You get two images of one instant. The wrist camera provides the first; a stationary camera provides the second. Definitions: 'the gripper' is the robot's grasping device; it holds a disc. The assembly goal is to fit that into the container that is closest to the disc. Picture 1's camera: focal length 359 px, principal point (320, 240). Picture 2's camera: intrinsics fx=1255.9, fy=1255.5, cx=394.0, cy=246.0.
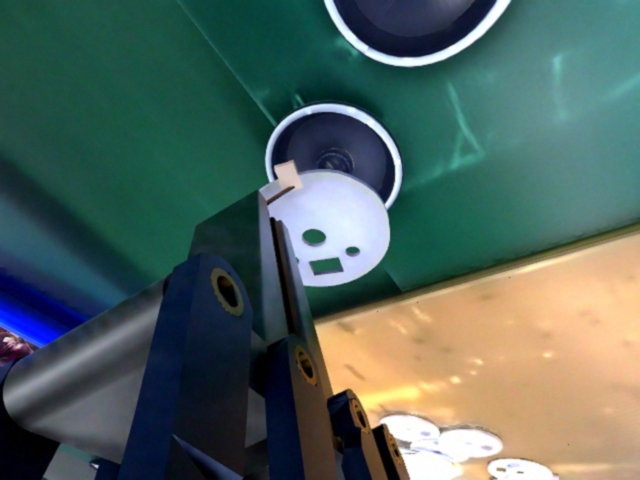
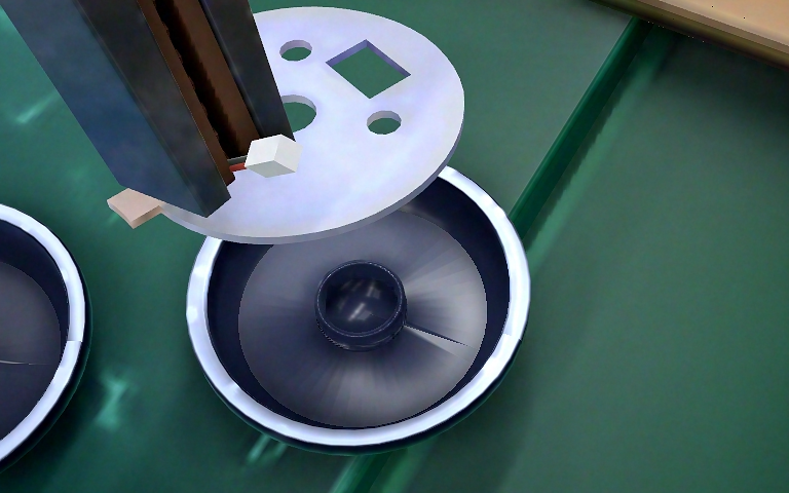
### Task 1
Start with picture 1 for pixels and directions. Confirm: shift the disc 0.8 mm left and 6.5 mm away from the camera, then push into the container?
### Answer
Not yet. Swing the disc's back end 9.0 degrees left, pivoting on its leading end. Then make that move, and guide it straight in.
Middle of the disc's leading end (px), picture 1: (311, 231)
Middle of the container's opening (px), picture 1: (331, 173)
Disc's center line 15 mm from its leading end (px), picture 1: (307, 262)
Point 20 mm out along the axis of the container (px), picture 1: (322, 196)
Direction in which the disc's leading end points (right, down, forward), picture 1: [0.08, -0.70, 0.71]
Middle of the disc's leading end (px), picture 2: (281, 128)
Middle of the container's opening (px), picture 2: (356, 286)
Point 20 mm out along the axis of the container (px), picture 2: (344, 231)
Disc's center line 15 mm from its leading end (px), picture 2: (267, 56)
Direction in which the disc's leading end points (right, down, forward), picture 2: [0.07, 0.65, 0.75]
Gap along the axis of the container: 51.0 mm
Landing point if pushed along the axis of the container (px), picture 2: (323, 287)
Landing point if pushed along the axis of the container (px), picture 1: (337, 163)
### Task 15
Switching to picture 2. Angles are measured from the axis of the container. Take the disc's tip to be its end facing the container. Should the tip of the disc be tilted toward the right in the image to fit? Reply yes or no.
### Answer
yes
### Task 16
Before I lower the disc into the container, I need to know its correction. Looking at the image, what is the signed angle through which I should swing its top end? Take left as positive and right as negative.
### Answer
2.6°
